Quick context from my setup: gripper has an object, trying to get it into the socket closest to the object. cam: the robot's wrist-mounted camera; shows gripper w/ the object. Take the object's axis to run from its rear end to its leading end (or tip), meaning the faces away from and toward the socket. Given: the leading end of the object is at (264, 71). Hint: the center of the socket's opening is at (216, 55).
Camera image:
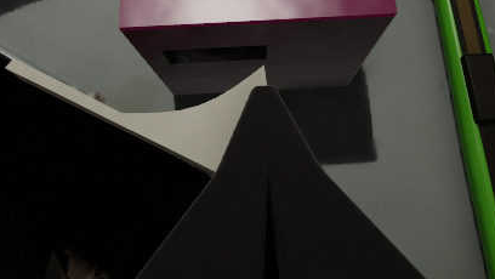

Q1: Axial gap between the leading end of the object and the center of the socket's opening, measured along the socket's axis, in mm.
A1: 6.0 mm
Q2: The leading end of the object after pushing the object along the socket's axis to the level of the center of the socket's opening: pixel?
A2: (263, 47)
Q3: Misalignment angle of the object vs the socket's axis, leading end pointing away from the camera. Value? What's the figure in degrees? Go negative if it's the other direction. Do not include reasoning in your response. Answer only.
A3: 4.0
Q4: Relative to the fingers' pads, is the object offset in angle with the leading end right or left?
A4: Right
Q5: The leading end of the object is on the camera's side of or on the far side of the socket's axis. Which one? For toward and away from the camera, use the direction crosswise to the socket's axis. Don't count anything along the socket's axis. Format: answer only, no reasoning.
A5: Camera's side
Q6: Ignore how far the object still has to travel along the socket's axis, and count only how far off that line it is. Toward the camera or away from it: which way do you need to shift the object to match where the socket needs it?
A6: Away
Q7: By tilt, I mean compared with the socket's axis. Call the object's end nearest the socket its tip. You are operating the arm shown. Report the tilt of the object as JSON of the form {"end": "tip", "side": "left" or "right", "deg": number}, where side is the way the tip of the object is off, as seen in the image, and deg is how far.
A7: {"end": "tip", "side": "right", "deg": 27.7}
